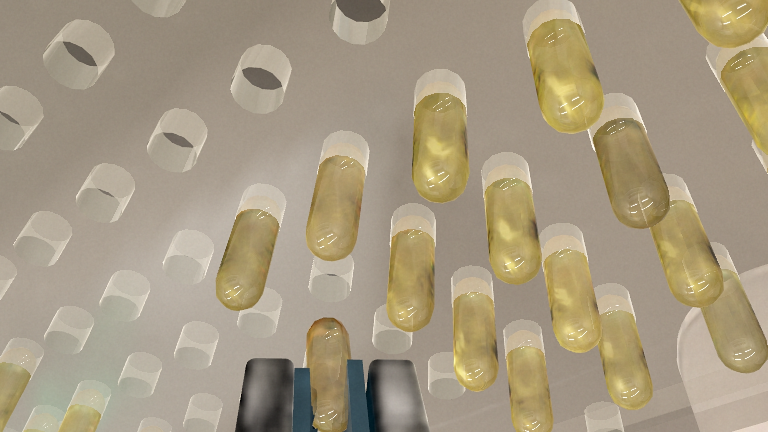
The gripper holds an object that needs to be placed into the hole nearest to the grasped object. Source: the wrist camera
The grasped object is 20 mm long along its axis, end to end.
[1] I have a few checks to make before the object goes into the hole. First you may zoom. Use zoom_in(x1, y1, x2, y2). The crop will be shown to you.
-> zoom_in(220, 192, 460, 432)
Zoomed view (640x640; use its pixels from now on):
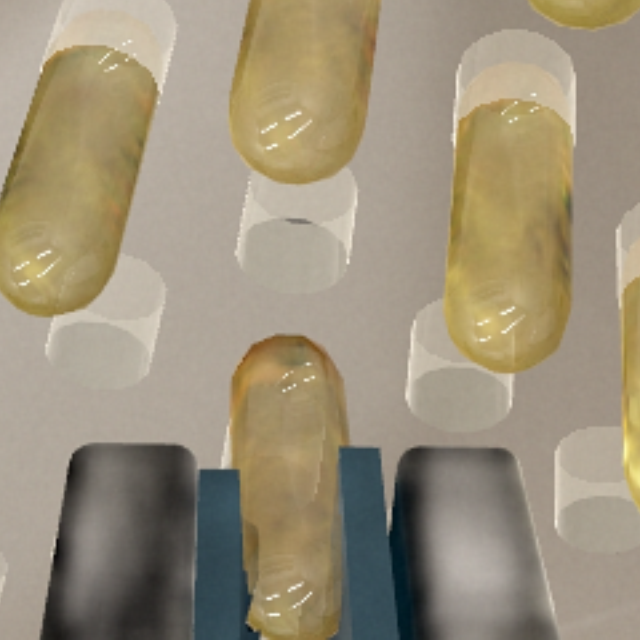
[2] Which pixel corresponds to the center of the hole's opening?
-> (292, 256)
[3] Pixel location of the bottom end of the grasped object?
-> (284, 353)
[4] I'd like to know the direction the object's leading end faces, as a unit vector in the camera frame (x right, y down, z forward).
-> [-0.11, -0.52, 0.85]
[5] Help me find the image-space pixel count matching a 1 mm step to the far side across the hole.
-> 12.0
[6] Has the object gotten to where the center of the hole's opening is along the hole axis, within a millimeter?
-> no
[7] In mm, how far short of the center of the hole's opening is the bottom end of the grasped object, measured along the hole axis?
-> 5.2 mm
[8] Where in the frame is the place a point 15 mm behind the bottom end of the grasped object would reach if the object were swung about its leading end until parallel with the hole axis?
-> (247, 593)
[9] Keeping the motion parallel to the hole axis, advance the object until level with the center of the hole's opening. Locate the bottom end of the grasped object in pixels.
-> (295, 281)
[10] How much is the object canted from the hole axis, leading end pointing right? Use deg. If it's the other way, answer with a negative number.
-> -8
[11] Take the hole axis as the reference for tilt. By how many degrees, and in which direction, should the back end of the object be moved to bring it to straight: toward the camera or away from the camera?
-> 12°, away from the camera
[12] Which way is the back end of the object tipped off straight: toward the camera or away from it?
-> The back end is tipped toward the camera.
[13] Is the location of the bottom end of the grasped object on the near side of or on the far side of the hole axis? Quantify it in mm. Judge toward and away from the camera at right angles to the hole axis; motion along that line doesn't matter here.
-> far side, 2.0 mm
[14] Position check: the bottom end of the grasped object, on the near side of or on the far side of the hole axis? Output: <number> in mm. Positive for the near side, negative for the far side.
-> -2.0
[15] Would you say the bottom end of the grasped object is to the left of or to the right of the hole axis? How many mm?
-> right, 0.4 mm
